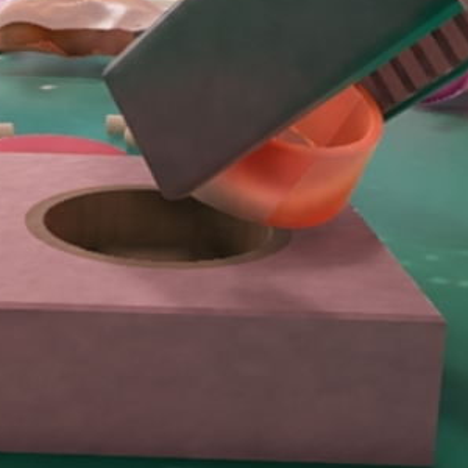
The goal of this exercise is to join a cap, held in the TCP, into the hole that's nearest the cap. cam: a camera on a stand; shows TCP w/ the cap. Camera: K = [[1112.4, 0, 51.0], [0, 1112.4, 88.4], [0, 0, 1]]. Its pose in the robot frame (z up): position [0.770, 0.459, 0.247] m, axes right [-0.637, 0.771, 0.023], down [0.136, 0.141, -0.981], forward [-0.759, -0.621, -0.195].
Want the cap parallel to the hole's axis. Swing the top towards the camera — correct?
no
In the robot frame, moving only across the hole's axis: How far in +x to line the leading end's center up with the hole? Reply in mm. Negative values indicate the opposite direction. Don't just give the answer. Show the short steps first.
Move right ≈ -12.3 mm, along [-0.52, 0.85, 0.00]
Move away from the camera ≈ -8.1 mm, along [-0.85, -0.52, 0.00]
x: -12.3 × -0.52 + -8.1 × -0.85 = 13.3 mm
Answer: 13.3
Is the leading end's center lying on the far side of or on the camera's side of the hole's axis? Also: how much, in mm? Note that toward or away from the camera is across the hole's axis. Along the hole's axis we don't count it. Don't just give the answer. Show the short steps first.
Leading end at (241, 166), hole at (156, 221)
Gap along the axis ≈ 7.1 mm
Pushed straight in, it lands at (239, 211)
Its miss has a component of 16.2 px away from the camera
Scale that way ≈ 2.0 px/mm
Offset = 16.2 / 2.0 = 8.1 mm
Answer: 8.1 mm to the far side
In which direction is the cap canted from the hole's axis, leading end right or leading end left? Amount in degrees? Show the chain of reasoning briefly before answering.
Leading end at (241, 166)
10 mm back along its center line: (264, 110)
If it were straight, that would be at (245, 101)
The difference has a component of 18.4 px right
At about 6.82 px/mm, that's 18.4 / 6.82 = 2.7 mm
Its top leans asin(2.7 / 10) = 16° that way, so its leading end points left
Answer: 16° left
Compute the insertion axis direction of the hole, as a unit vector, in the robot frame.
[0.00, 0.00, -1.00]
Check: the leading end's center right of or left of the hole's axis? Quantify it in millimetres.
12.3 mm right
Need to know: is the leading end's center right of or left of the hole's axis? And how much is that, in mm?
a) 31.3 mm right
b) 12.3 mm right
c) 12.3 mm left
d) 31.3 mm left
b
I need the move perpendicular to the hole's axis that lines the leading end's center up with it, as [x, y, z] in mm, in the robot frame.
[13.3, -6.3, 0.0]
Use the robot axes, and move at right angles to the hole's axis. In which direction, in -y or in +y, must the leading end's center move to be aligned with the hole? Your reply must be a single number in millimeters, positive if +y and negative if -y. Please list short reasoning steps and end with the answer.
Move right ≈ -12.3 mm, along [-0.52, 0.85, 0.00]
Move away from the camera ≈ -8.1 mm, along [-0.85, -0.52, 0.00]
y: -12.3 × 0.85 + -8.1 × -0.52 = -6.2 mm
Answer: -6.2
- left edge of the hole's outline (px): (41, 214)
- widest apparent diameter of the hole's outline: 230 px
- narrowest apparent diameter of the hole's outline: 71 px
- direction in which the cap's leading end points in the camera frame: [-0.25, 0.85, 0.45]
